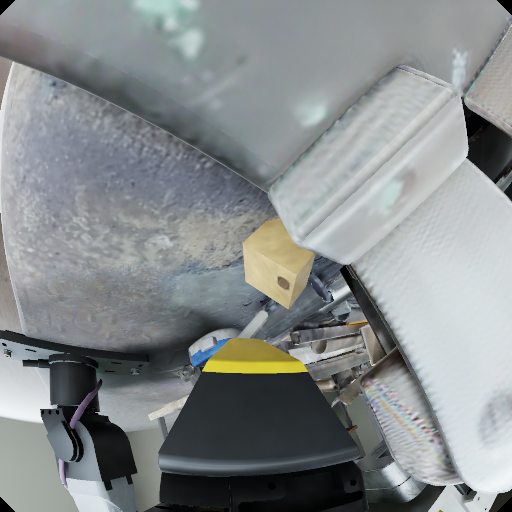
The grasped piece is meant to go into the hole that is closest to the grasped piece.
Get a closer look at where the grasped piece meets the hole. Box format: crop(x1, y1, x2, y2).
crop(230, 250, 330, 350)
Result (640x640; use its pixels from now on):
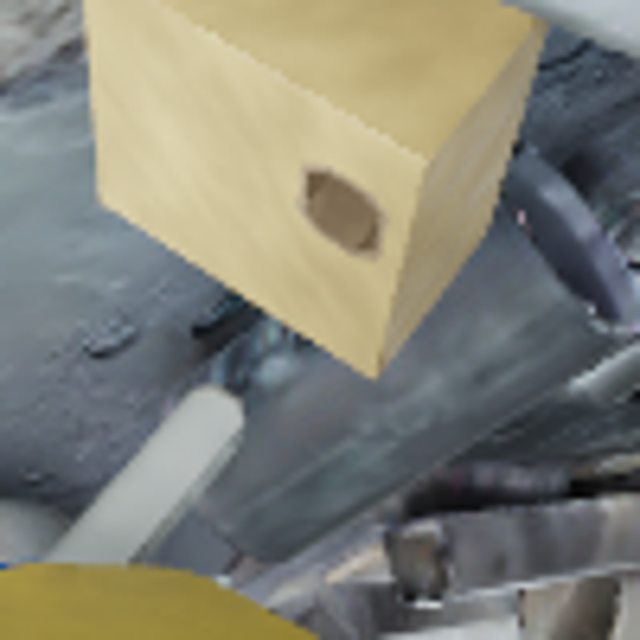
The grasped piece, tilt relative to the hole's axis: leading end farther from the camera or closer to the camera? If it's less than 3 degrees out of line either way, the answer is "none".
Farther
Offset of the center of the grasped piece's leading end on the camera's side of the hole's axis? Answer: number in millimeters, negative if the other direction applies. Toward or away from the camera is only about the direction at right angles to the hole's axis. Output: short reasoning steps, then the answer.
Leading end at [224, 408], hole at [341, 212]
Gap along the axis ≈ 25.0 mm
Pushed straight in, it lands at [383, 213]
Its miss has a component of 26.4 px closer to the camera
Scale that way ≈ 5.15 px/mm
Offset = 26.4 / 5.15 = 5.1 mm
Final answer: 5.1
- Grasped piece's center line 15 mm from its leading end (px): [129, 522]
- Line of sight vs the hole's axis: 61 degrees
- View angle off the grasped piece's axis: 53 degrees
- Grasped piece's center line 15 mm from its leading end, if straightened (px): [115, 537]
